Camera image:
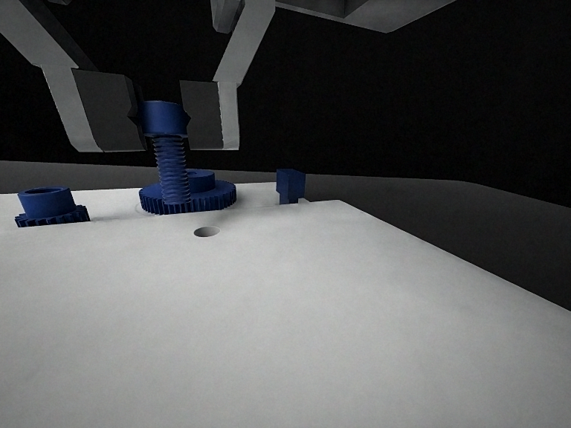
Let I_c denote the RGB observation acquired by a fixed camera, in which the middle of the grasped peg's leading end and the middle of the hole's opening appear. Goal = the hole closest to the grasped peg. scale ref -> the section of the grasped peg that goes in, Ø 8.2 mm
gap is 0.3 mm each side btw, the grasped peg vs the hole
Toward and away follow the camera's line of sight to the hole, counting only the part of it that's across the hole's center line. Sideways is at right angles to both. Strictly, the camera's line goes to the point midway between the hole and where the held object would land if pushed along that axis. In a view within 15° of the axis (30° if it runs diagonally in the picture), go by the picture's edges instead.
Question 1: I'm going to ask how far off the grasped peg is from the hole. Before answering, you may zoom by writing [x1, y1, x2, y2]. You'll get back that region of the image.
[90, 90, 270, 270]
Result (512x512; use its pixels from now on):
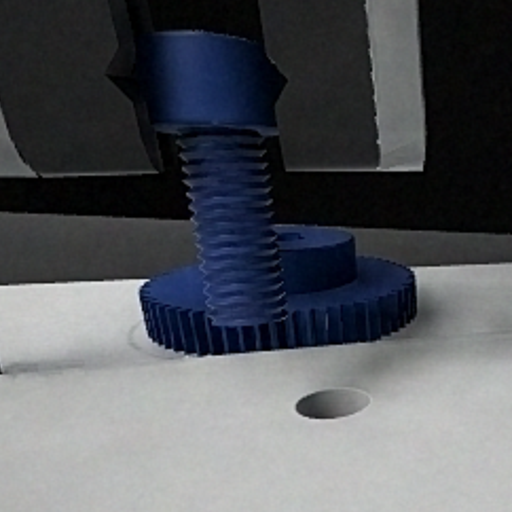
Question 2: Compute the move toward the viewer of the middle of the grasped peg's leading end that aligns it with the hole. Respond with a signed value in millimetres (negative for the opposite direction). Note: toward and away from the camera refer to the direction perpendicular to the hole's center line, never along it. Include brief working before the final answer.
Bottom at (249, 319), hole at (333, 402)
Gap along the axis ≈ 12.7 mm
Pushed straight in, it lands at (265, 418)
Its miss has a component of 6.1 px toward the viewer
Scale that way ≈ 3.37 px/mm
Offset = 6.1 / 3.37 = 1.8 mm
=> -1.8
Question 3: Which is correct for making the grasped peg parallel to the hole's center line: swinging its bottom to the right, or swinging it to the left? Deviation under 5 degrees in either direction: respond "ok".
ok
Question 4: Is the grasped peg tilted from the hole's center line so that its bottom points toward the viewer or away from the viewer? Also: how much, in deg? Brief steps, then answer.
If it were straight, the grasped peg would be seen about 73° from end-on
It's seen about 81° from end-on
Its top leans 81 - 73 = 8° away from the viewer, so its bottom points toward the viewer
=> 8 degrees toward
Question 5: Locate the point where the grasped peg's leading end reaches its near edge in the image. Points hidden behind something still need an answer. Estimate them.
(248, 325)
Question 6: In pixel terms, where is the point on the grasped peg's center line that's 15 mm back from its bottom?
(228, 183)
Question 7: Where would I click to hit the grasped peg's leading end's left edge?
(208, 323)
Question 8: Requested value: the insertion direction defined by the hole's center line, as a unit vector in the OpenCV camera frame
[-0.04, 0.93, 0.36]
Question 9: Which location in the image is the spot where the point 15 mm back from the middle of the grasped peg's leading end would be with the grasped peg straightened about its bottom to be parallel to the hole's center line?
(229, 183)
